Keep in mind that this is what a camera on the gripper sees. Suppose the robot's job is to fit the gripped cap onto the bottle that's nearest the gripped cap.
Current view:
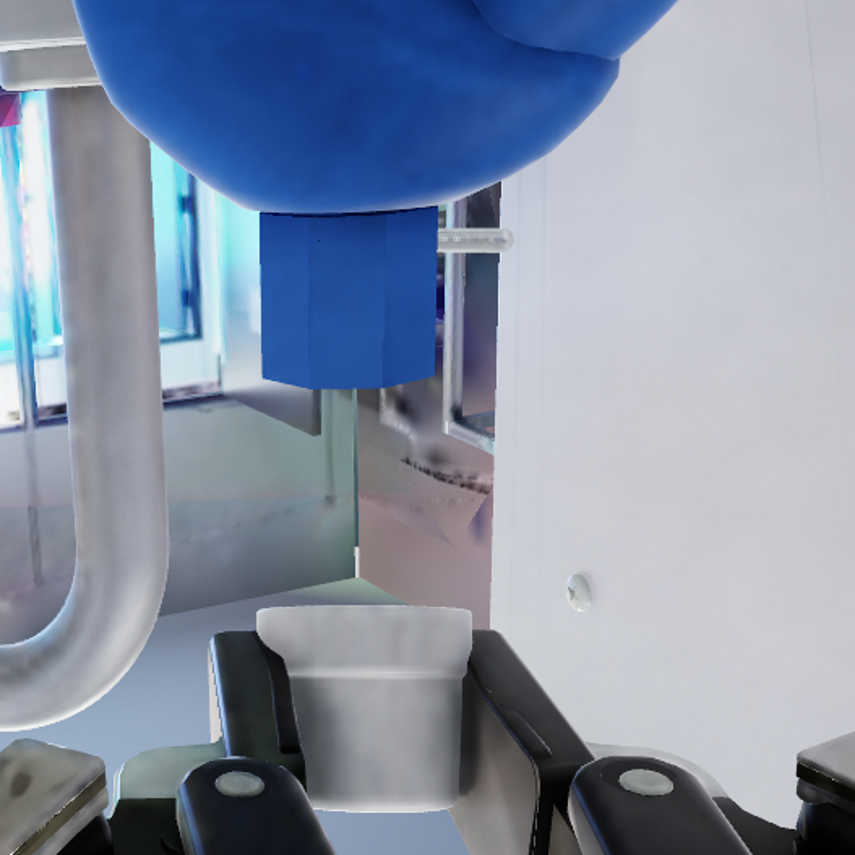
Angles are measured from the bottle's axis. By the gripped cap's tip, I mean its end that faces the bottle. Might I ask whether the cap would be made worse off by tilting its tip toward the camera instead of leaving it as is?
No

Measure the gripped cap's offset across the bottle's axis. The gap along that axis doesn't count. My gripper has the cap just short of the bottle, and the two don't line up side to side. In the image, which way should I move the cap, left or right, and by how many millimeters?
Left, 1.5 mm

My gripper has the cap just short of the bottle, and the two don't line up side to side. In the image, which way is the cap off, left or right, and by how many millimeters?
Right, 1.5 mm

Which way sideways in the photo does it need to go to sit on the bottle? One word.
left
